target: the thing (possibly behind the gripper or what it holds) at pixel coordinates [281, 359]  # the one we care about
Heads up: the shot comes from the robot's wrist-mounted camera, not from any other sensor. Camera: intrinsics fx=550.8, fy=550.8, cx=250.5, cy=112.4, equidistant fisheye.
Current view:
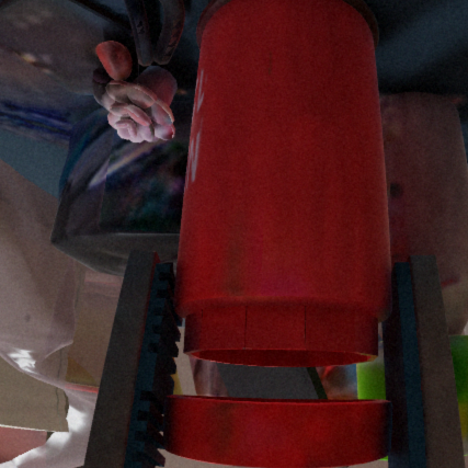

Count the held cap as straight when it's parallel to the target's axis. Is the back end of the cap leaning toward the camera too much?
No

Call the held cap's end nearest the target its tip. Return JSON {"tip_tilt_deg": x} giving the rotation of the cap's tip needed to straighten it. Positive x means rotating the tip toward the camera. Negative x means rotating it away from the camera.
{"tip_tilt_deg": -2}
